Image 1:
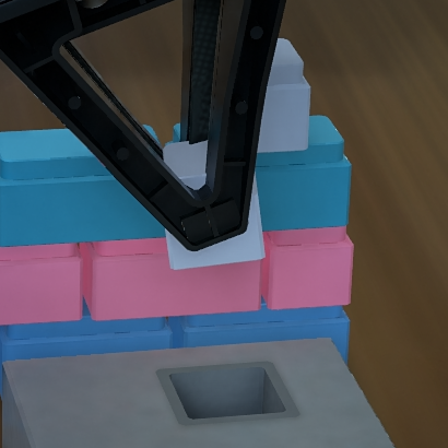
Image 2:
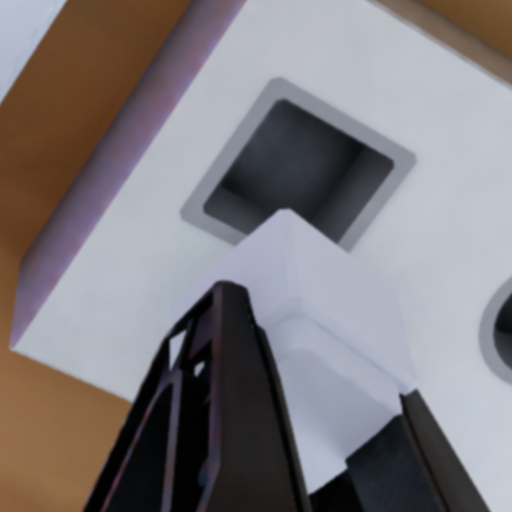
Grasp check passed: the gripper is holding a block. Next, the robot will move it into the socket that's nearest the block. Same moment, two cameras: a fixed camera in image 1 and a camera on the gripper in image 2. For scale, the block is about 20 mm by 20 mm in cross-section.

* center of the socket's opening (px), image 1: [226, 392]
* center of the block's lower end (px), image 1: [216, 243]
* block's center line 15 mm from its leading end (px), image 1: [208, 180]
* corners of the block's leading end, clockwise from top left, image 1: [167, 227], [260, 216], [265, 259], [170, 271]
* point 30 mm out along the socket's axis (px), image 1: [231, 266]
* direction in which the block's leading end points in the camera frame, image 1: [0.12, 0.88, 0.46]
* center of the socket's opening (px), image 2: [299, 186]
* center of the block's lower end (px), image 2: [284, 297]
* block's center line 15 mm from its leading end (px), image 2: [294, 389]
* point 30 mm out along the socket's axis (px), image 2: [335, 299]
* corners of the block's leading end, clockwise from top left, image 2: [166, 303], [284, 203], [400, 292], [283, 382]
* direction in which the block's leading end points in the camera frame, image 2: [-0.08, -0.52, 0.85]
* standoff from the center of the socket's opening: 32.2 mm
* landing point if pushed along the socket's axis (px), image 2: [253, 175]
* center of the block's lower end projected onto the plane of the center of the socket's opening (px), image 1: [211, 378]
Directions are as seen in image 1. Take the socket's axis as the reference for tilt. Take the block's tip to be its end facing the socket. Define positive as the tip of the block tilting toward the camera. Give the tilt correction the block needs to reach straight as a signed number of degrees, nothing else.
3.4
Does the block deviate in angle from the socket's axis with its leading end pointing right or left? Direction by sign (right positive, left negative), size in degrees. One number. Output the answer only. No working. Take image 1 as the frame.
8.3
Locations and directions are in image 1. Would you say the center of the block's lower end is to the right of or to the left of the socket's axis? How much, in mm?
left, 3.5 mm
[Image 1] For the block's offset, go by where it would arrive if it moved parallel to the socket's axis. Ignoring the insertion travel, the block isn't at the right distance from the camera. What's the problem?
It's too far from the camera.
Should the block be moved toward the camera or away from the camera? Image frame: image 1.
toward the camera
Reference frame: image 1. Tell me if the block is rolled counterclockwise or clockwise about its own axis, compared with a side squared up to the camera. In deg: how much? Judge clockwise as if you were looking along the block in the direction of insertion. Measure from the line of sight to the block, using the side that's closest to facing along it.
clockwise, 0.8°
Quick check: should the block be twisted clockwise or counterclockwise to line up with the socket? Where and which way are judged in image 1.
counterclockwise
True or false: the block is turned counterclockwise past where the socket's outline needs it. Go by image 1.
False
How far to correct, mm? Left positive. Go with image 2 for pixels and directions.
-6.0 mm
